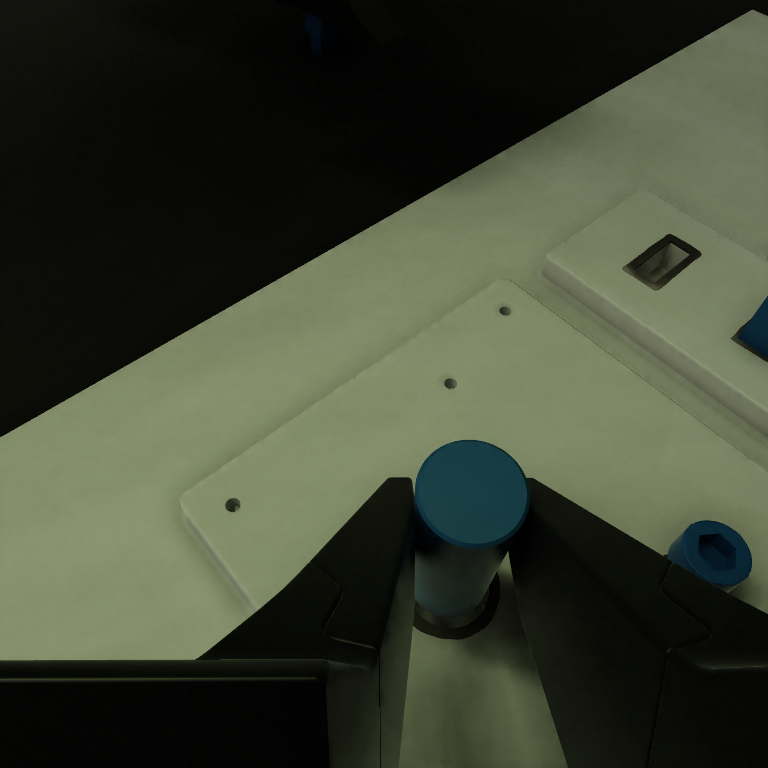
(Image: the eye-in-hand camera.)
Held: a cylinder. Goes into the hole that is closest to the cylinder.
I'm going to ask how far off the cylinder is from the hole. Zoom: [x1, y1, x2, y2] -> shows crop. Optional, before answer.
[280, 420, 610, 750]
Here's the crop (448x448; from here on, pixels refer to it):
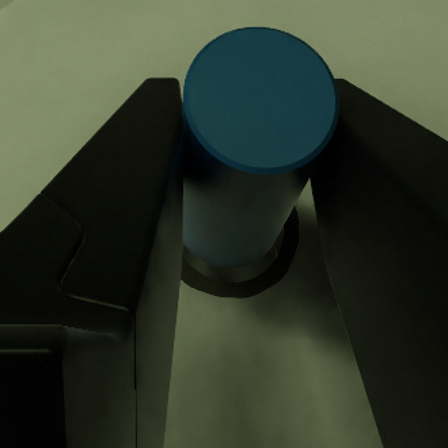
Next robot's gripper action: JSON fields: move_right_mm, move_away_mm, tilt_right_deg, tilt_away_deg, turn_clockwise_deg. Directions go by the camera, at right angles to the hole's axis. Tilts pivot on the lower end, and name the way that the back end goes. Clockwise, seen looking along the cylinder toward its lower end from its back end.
{"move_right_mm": 0.6, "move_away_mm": -0.1, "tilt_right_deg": 0, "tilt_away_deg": 6, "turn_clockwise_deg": 0}
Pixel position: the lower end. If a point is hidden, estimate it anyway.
(227, 213)
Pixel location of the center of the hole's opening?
(228, 225)
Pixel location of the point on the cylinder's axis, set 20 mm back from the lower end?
(238, 175)
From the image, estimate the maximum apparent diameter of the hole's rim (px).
114
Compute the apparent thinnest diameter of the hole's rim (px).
106
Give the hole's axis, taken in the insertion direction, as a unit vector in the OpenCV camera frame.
[-0.02, 0.58, 0.81]
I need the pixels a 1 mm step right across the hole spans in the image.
6.6
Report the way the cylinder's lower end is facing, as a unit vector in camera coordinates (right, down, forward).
[0.01, 0.50, 0.86]
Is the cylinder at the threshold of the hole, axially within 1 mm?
No
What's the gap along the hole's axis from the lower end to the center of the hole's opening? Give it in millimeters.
4.6 mm
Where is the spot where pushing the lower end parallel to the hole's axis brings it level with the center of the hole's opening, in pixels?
(224, 223)
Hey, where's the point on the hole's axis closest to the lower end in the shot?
(231, 215)
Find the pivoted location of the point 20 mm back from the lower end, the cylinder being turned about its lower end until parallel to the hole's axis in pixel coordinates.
(241, 162)
